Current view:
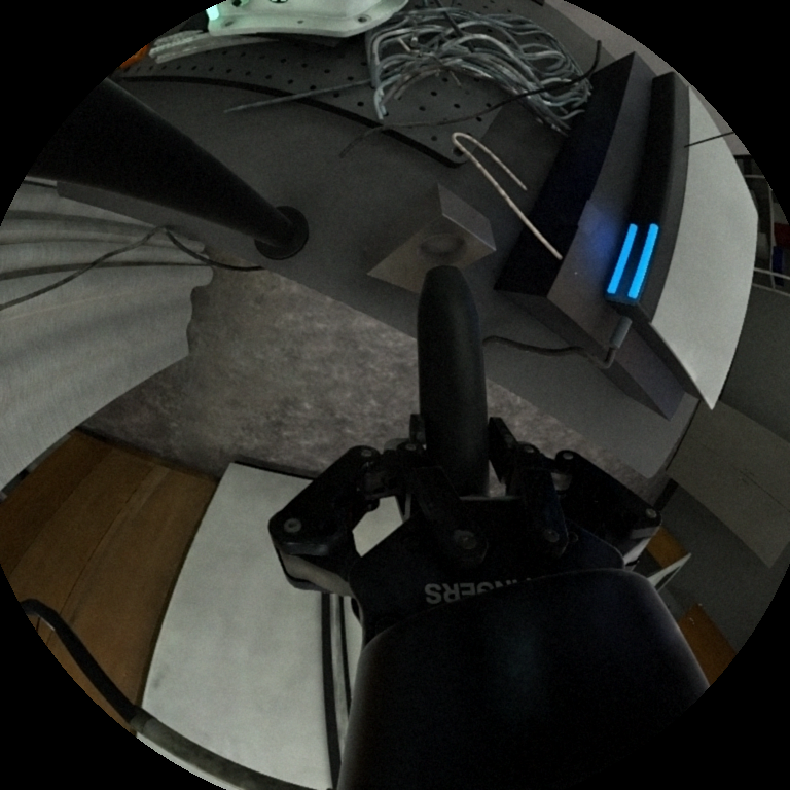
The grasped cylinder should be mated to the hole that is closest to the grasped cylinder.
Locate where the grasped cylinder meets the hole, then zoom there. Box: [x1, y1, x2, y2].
[280, 150, 600, 470]
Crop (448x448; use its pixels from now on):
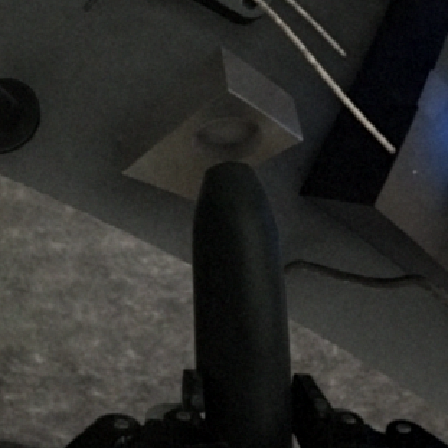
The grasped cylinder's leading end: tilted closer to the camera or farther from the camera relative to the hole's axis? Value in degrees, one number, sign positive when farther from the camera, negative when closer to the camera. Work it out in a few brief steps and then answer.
Leading end at (229, 173)
50 mm back along its center line: (238, 276)
If it were straight, that would be at (238, 273)
The difference has a component of 2.9 px farther from the camera
At about 0.81 px/mm, that's 2.9 / 0.81 = 3.6 mm
Its tail end leans asin(3.6 / 50) = 4° that way, so its leading end points closer to the camera
Answer: -4
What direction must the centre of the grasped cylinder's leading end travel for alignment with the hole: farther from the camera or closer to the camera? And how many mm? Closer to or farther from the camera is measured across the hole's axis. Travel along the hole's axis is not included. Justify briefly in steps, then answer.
Leading end at (229, 173), hole at (227, 140)
Gap along the axis ≈ 13.3 mm
Pushed straight in, it lands at (227, 150)
Its miss has a component of 9.6 px farther from the camera
Scale that way ≈ 1.27 px/mm
Offset = 9.6 / 1.27 = 7.6 mm
Answer: 7.6 mm closer
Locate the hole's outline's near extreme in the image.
(225, 117)
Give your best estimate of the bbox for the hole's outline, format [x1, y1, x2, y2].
[191, 117, 264, 161]
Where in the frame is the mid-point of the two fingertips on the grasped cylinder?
(243, 392)
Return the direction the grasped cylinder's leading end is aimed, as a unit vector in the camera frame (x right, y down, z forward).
[-0.03, -0.99, 0.12]
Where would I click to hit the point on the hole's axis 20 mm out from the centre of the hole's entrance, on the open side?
(231, 175)
